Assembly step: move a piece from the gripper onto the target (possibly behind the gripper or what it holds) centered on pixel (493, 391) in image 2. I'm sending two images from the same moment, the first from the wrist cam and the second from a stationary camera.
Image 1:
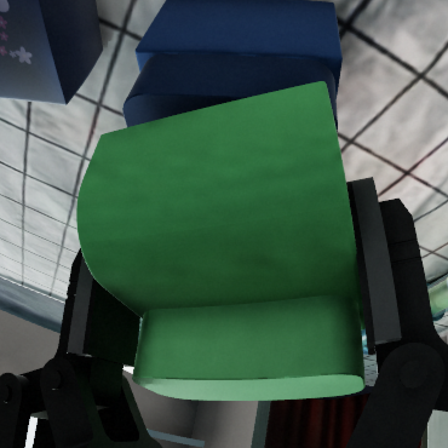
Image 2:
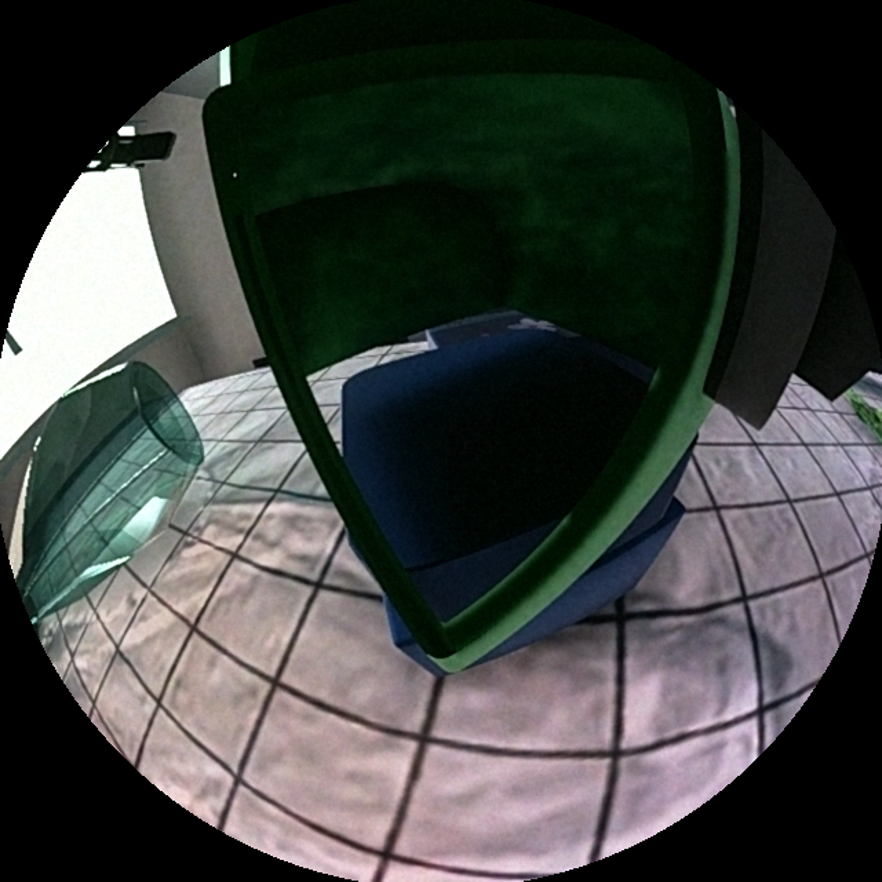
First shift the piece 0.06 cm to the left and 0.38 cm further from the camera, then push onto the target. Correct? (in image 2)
Not yet. Tilt the piece's tail end 4 deg to the left and 4 deg further from the camera, pivoting on its leading end. Twist it 17 deg clockwise, as seen from its tail end. Then make that move, and push it straight on.
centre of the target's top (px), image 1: (230, 173)
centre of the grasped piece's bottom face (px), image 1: (240, 186)
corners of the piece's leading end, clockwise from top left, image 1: (99, 133), (325, 78), (354, 227), (187, 250)
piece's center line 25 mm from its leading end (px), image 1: (235, 258)
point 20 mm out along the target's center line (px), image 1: (219, 228)
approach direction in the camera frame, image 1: [0.17, -0.73, 0.66]
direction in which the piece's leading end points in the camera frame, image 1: [0.08, -0.71, 0.70]
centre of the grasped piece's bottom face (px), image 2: (496, 382)
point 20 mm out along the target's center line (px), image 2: (482, 286)
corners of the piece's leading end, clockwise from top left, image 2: (288, 382), (503, 304), (715, 402), (449, 677)
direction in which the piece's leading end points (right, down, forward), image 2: [0.10, 0.73, 0.67]
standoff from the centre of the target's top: 0.40 cm
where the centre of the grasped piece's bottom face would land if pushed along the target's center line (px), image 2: (498, 401)
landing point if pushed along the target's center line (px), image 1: (242, 176)
